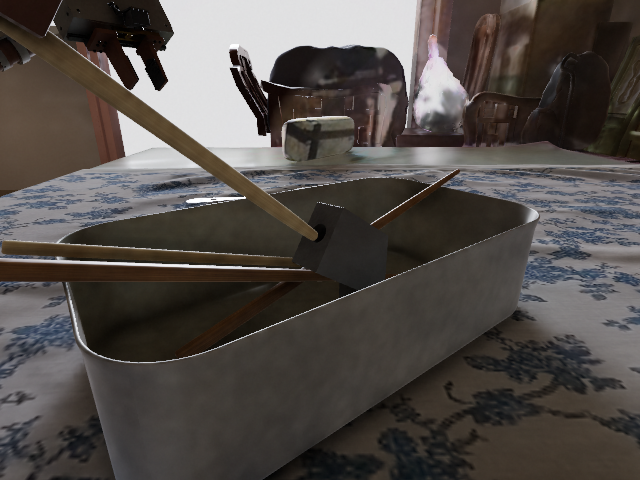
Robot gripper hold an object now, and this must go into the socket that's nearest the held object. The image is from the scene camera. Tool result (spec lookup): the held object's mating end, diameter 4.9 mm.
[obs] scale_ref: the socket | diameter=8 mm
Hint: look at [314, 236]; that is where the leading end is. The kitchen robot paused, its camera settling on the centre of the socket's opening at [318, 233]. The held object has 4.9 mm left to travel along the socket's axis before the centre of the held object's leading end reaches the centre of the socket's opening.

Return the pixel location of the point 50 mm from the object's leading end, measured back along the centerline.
[211, 162]

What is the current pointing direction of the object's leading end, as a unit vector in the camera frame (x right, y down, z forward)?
[0.57, 0.41, 0.71]

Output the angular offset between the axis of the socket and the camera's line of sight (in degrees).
48 deg

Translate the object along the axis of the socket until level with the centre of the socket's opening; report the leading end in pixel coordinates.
[323, 241]

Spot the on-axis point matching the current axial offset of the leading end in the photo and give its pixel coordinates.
[309, 228]

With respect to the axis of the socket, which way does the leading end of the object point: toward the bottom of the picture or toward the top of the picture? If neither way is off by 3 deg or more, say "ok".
Down

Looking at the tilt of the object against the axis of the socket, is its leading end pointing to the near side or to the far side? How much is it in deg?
Far side, 3 deg

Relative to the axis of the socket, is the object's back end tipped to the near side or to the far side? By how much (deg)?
Near side, 3 deg

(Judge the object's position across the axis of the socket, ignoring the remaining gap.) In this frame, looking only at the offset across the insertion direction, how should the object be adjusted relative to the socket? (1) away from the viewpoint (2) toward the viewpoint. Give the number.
1

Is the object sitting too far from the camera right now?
No
